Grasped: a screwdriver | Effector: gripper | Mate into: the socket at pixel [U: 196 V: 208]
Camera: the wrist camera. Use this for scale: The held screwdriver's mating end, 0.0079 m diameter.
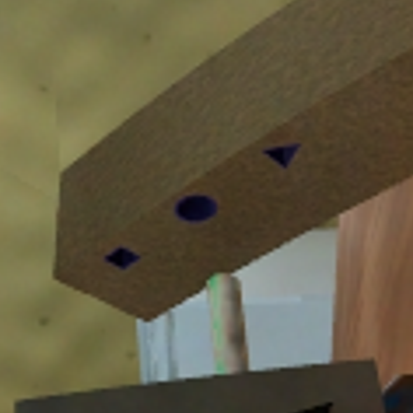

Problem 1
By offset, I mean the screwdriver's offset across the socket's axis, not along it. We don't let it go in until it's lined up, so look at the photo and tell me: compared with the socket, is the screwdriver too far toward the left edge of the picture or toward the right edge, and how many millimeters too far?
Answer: Toward the right edge, 5.3 mm
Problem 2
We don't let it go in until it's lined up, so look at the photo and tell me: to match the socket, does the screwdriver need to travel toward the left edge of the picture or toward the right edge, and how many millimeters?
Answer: Toward the left edge, 5.3 mm
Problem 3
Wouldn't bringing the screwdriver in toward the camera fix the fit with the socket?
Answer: Yes
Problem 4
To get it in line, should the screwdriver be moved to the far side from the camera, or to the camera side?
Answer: To the camera side, 9.6 mm.
